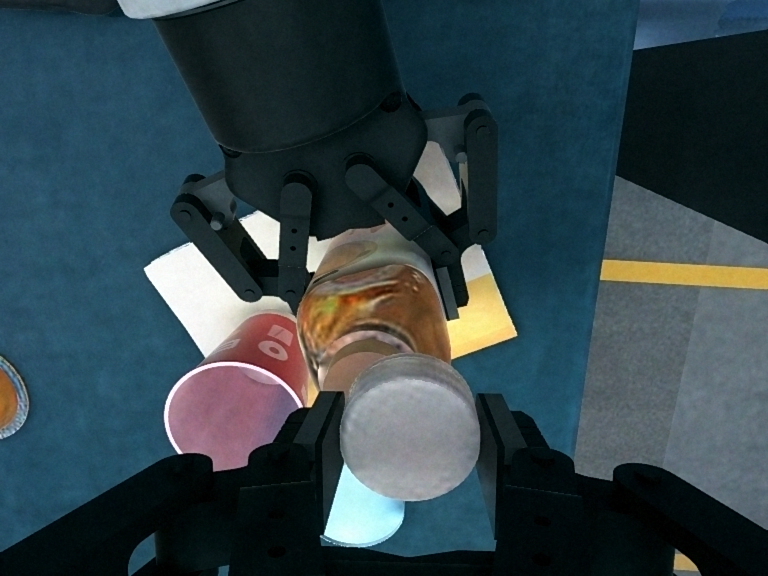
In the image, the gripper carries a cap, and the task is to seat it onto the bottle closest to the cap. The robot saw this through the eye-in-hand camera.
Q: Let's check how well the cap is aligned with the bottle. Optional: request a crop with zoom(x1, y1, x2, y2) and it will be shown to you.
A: zoom(250, 230, 580, 560)
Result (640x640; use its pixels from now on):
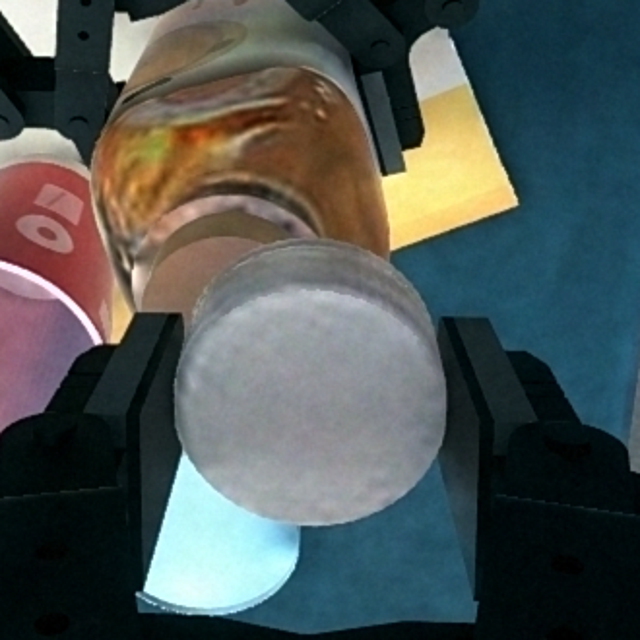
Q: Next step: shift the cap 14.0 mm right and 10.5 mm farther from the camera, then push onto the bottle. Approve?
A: Not yet. That move goes the wrong way. Swing the cap's back end 4 degrees farther from the camera, pivoting on its leading end. Move the cap 14.0 mm left and 10.5 mm farther from the camera. Then slide it straight on.
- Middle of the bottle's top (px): (228, 316)
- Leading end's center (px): (310, 351)
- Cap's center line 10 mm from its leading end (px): (309, 386)
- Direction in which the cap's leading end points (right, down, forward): [0.05, -0.29, 0.96]
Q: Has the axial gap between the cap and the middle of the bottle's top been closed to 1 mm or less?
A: No
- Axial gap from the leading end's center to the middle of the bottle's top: 24.5 mm
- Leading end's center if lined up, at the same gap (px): (216, 400)
